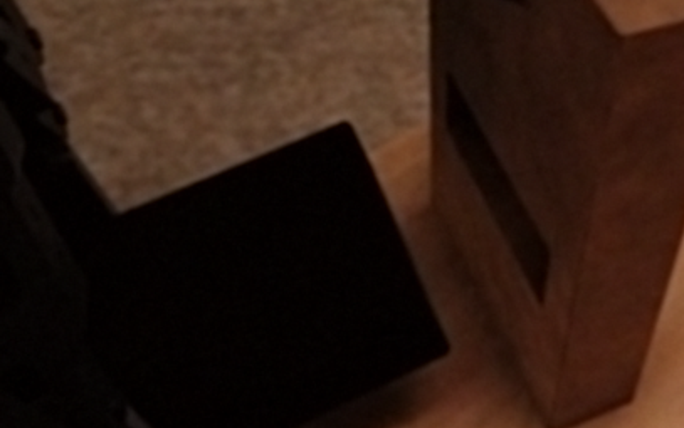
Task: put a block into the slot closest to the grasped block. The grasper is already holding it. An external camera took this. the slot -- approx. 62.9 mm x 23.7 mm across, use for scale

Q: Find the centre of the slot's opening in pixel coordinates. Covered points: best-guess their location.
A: [493, 184]

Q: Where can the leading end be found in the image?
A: [399, 231]

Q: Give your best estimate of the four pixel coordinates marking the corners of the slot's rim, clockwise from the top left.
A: [446, 66], [551, 252], [542, 309], [446, 129]

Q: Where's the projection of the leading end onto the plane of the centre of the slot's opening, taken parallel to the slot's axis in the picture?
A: [495, 201]

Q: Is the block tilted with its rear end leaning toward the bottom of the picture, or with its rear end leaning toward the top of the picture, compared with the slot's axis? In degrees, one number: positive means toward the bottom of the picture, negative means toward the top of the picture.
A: 7.1

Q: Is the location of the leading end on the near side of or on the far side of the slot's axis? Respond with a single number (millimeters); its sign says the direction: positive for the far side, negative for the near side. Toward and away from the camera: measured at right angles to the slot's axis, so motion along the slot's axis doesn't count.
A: 2.8

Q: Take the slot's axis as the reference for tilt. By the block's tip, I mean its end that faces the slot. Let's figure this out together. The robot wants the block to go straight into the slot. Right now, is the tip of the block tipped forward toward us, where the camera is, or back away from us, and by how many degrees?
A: Forward toward us, 11.9 degrees.

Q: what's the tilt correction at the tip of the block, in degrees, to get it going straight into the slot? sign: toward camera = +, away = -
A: -11.9°

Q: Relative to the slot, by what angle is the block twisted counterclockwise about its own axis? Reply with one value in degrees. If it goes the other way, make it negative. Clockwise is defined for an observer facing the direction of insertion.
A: -0.2

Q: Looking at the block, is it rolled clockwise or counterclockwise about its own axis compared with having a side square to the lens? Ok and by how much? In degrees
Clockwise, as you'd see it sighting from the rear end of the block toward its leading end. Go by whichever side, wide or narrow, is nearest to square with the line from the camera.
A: 34.9° counterclockwise
